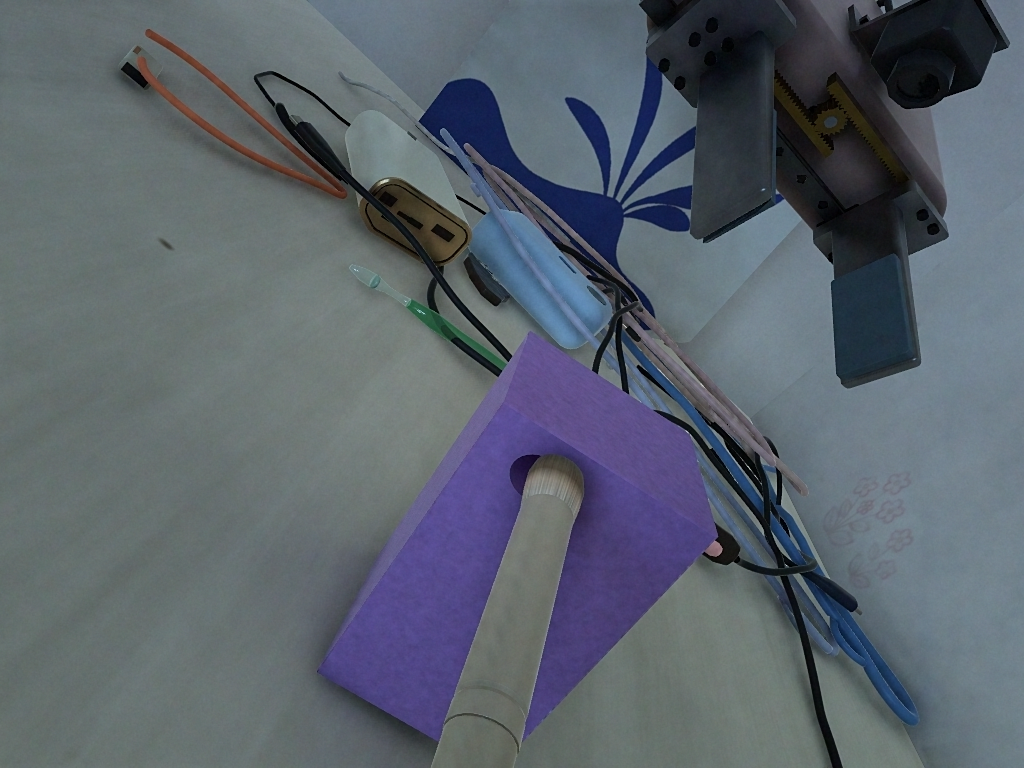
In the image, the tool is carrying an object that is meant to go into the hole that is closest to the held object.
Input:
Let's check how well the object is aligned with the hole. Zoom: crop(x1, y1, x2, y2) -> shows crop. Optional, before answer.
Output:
crop(410, 370, 660, 620)
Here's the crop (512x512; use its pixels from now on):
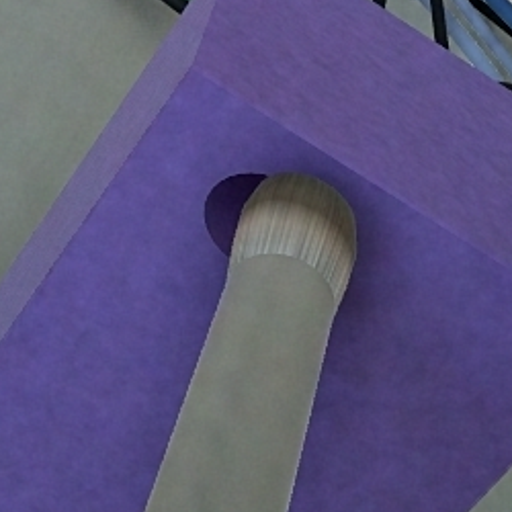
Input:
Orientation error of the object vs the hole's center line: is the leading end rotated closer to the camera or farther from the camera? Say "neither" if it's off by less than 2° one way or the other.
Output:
Closer
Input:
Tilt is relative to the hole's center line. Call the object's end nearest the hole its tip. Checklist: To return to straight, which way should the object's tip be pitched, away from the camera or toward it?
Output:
The tip should be pitched 8° away from the camera.
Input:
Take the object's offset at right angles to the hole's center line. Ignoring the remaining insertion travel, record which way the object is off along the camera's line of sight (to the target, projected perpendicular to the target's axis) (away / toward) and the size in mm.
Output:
Toward, 4 mm
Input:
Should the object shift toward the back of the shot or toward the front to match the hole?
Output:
Toward the back
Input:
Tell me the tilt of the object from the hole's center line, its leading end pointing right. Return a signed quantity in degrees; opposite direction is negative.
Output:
+5
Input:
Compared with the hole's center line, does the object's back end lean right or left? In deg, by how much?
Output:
5° left
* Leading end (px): (308, 200)
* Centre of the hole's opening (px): (263, 224)
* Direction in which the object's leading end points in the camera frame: [0.23, -0.47, 0.85]
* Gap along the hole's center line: 1 mm
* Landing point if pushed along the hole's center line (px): (309, 195)
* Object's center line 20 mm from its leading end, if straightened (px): (291, 334)
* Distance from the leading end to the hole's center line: 5 mm
